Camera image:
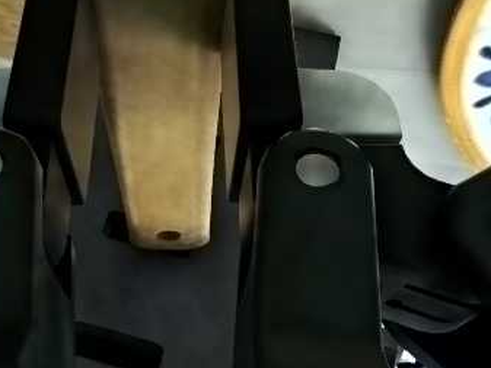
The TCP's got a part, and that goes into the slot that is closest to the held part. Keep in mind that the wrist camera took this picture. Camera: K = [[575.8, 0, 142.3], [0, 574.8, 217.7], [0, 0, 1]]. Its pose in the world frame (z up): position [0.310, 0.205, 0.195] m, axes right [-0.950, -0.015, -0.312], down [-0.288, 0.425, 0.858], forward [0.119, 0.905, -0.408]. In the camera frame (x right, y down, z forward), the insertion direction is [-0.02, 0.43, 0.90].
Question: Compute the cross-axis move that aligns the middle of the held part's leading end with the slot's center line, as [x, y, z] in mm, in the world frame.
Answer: [8.5, 0.0, -1.8]
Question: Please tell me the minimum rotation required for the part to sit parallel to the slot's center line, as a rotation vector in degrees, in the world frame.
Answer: [5, 0, -3]
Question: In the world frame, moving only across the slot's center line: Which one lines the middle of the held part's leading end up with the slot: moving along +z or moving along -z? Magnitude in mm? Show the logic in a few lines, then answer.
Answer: Move right ≈ -7.9 mm, along [-0.98, 0.00, -0.21]
Move farther from the camera ≈ 3.5 mm, along [0.21, 0.00, -0.98]
z: -7.9 × -0.21 + 3.5 × -0.98 = -1.8 mm
Final answer: -z, 1.8 mm
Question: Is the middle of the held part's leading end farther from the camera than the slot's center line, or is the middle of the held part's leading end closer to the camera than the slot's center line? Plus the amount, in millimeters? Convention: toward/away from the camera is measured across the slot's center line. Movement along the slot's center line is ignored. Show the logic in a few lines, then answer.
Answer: Leading end at (169, 242), slot at (148, 233)
Gap along the axis ≈ 2.2 mm
Pushed straight in, it lands at (169, 244)
Its miss has a component of 9.0 px closer to the camera
Scale that way ≈ 2.57 px/mm
Offset = 9.0 / 2.57 = 3.5 mm
Final answer: closer, 3.5 mm
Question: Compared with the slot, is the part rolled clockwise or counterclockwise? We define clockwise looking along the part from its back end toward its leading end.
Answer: counterclockwise
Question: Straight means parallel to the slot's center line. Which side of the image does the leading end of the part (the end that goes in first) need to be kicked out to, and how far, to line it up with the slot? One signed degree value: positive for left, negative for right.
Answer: 4°
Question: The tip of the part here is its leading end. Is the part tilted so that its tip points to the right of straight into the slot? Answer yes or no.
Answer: yes
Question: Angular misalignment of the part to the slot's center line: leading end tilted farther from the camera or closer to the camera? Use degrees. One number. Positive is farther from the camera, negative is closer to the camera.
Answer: +4
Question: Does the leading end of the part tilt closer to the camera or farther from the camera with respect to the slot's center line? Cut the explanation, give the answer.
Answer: farther
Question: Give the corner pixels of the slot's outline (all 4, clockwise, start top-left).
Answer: (109, 208), (195, 231), (188, 259), (100, 235)
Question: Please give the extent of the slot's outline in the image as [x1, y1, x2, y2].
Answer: [100, 208, 195, 259]
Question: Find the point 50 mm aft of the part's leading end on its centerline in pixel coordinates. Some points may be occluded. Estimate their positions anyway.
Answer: (167, 182)
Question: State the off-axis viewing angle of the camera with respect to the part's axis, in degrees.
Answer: 19°
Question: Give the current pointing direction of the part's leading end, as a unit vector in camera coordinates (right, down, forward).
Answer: [0.05, 0.37, 0.93]
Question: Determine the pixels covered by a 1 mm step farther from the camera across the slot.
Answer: 2.6
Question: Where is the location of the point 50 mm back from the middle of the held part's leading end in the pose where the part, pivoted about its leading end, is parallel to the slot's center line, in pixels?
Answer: (180, 171)
